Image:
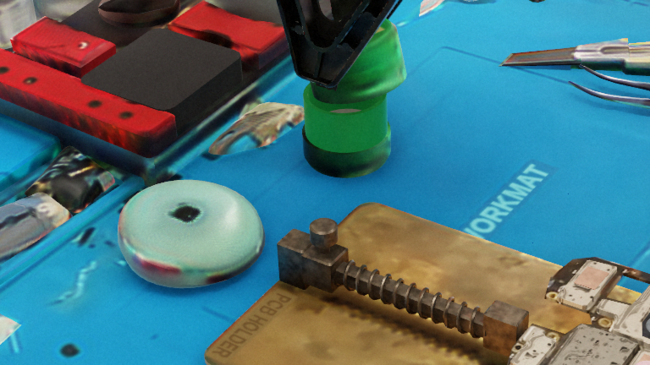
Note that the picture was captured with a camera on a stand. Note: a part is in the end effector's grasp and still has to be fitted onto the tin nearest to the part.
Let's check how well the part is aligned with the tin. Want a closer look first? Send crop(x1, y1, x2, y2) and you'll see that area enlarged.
crop(300, 0, 480, 180)
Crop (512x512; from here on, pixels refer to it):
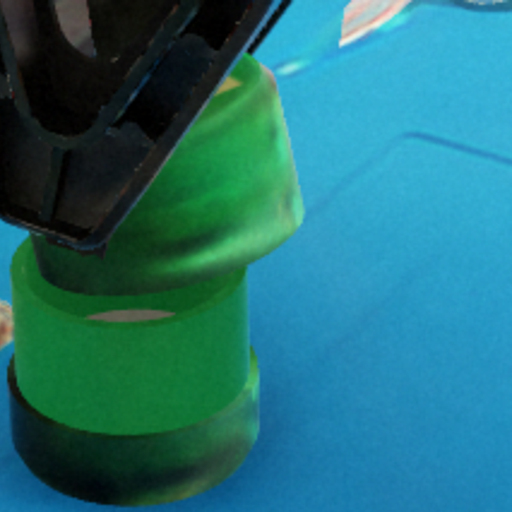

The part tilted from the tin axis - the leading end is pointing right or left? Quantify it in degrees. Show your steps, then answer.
Leading end at (170, 236)
10 mm back along its center line: (151, 152)
If it were straight, that would be at (168, 157)
The difference has a component of 16.5 px left
At about 9.24 px/mm, that's 16.5 / 9.24 = 1.8 mm
Its tail end leans asin(1.8 / 10) = 10° that way, so its leading end points right
Answer: 10° right

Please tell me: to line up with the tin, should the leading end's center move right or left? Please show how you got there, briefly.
Leading end at (170, 236), tin at (128, 264)
Gap along the axis ≈ 4.8 mm
Pushed straight on, it lands at (171, 273)
Its miss has a component of 43.0 px right
Scale that way ≈ 9.08 px/mm
Offset = 43.0 / 9.08 = 4.7 mm
Answer: left

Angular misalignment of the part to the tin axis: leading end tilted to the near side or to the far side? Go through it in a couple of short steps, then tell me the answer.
If it were straight, the part would be seen about 59° from end-on
It's seen about 68° from end-on
Its tail end leans 68 - 59 = 9° to the far side, so its leading end points to the near side
Answer: near side

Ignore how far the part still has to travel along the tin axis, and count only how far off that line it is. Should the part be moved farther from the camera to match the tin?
Yes

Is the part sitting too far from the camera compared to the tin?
No
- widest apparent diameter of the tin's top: 237 px
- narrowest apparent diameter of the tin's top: 125 px
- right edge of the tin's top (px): (248, 260)
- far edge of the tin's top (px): (126, 203)
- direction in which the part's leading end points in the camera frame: [0.22, 0.88, 0.43]
